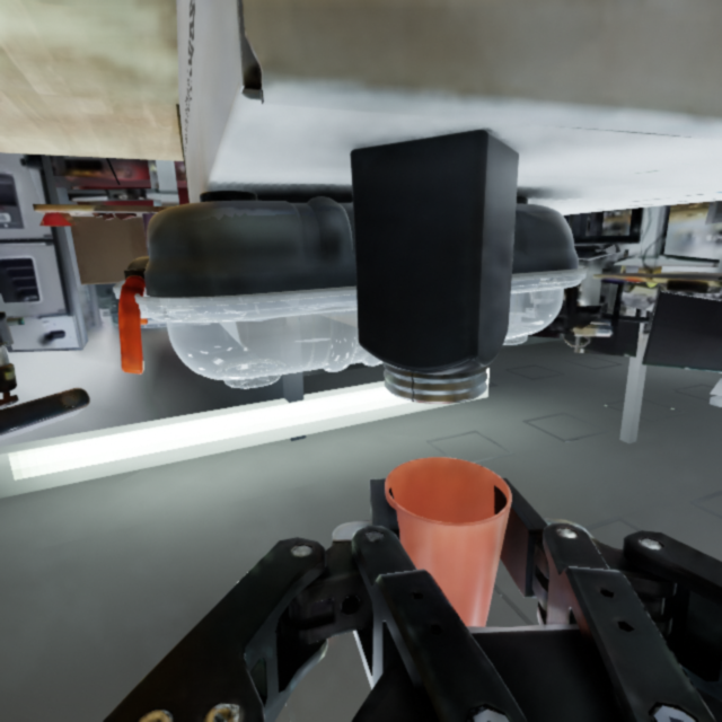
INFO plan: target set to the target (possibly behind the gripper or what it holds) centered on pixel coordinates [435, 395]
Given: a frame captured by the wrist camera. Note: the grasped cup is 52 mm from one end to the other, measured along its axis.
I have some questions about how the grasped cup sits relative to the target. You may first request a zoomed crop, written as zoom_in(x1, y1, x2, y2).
zoom_in(300, 290, 610, 600)
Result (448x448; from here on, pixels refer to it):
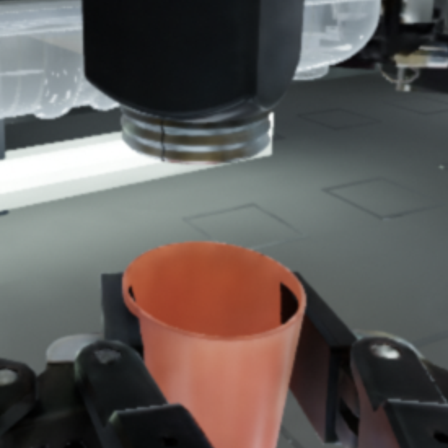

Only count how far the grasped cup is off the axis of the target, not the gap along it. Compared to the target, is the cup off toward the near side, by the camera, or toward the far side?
Toward the far side, 1.8 mm.

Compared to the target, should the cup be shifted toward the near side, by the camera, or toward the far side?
Toward the near side, 1.8 mm.
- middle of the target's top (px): (195, 152)
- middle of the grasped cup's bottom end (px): (212, 281)
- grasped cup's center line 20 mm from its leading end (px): (208, 358)
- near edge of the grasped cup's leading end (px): (212, 336)
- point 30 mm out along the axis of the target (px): (193, 280)
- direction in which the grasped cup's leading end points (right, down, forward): [-0.01, -0.97, -0.25]
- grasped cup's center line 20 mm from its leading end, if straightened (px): (210, 359)
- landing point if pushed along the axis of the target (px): (215, 150)
